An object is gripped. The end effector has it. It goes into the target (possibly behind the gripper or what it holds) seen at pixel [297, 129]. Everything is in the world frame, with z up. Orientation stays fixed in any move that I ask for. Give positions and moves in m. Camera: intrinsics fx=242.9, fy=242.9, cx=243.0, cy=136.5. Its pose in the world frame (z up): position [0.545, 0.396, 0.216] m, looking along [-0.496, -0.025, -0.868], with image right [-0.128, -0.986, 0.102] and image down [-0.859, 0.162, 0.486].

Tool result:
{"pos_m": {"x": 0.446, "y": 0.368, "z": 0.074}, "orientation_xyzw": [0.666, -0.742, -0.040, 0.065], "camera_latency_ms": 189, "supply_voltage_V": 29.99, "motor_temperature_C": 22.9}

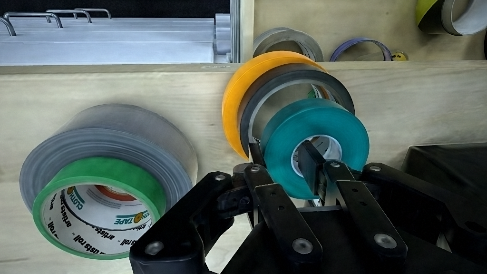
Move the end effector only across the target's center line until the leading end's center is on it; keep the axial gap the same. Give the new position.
{"x": 0.451, "y": 0.370, "z": 0.074}
